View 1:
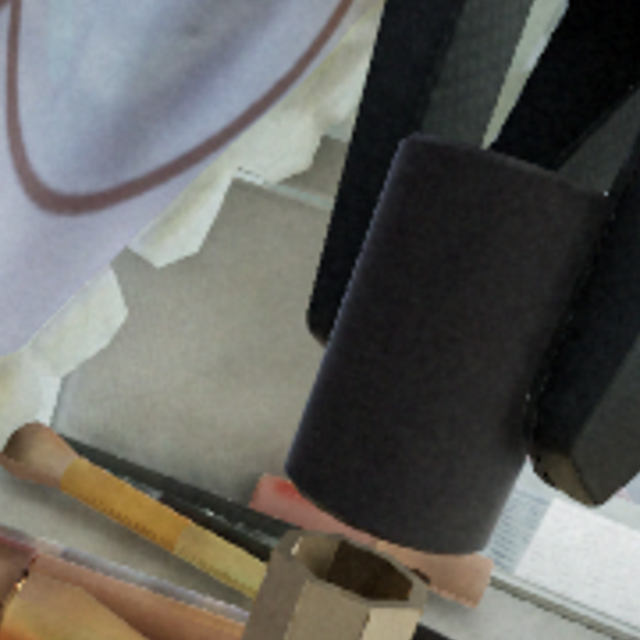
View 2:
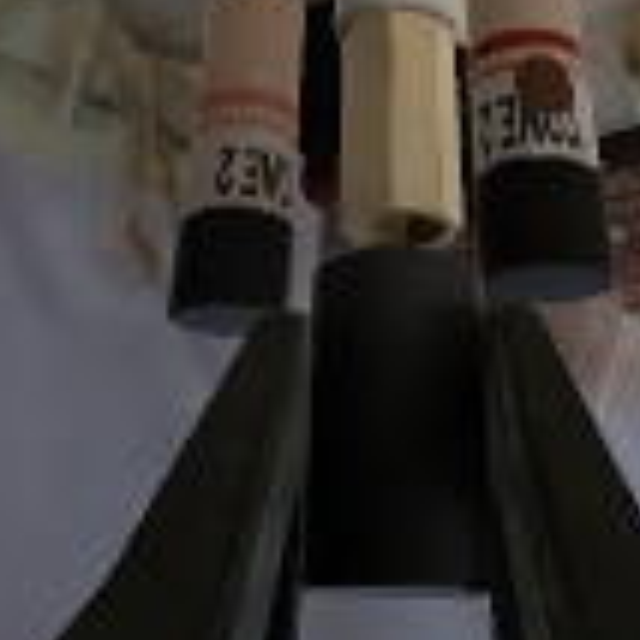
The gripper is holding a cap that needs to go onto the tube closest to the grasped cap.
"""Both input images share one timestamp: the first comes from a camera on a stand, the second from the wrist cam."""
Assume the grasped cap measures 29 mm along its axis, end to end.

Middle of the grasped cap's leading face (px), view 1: (383, 507)
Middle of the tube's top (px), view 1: (354, 567)
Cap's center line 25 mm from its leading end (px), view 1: (496, 222)
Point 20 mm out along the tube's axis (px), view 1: (441, 347)
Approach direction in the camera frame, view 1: [-0.32, 0.90, 0.28]
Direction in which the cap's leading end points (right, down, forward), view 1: [-0.33, 0.91, 0.27]
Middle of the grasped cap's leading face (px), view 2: (397, 272)
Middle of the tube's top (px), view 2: (401, 229)
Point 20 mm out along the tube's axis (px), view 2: (404, 422)
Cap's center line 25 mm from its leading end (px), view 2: (398, 541)
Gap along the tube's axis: 5.4 mm
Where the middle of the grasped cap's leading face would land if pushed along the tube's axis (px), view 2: (396, 224)
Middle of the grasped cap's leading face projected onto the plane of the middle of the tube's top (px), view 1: (361, 562)
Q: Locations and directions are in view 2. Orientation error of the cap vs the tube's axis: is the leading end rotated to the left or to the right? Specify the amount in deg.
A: 0°
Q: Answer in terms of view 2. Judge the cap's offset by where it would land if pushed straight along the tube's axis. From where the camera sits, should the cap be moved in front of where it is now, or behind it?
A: behind
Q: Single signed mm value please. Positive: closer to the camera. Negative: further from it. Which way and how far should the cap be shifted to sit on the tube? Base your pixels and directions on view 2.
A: -1.8
